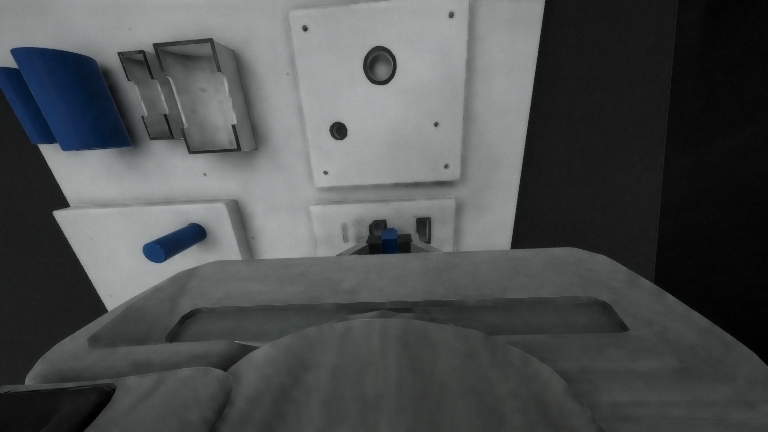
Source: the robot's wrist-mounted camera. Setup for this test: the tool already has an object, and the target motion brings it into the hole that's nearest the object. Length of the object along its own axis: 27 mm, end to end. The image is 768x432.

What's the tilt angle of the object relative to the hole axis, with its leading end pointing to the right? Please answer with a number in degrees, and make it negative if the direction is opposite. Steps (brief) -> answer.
Leading end at (390, 237)
20 mm back along its center line: (390, 248)
If it were straight, that would be at (389, 249)
The difference has a component of 0.3 px to the right
At about 1.38 px/mm, that's 0.3 / 1.38 = 0.2 mm
Its rear end leans asin(0.2 / 20) = 1° that way, so its leading end points to the left
So: -1
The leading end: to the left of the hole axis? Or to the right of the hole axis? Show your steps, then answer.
Leading end at (390, 237), hole at (378, 233)
Gap along the axis ≈ 3.5 mm
Pushed straight in, it lands at (390, 235)
Its miss has a component of 12.0 px to the right
Scale that way ≈ 1.22 px/mm
Offset = 12.0 / 1.22 = 9.8 mm
So: right
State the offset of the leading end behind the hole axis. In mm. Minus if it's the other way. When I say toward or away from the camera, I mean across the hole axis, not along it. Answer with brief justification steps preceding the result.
Leading end at (390, 237), hole at (378, 233)
Gap along the axis ≈ 3.5 mm
Pushed straight in, it lands at (390, 235)
Its miss has a component of 1.4 px away from the viewer
Scale that way ≈ 1.11 px/mm
Offset = 1.4 / 1.11 = 1.3 mm
So: 1.3
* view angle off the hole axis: 24 degrees
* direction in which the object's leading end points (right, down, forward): [0.03, -0.31, 0.95]
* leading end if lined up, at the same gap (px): (378, 234)
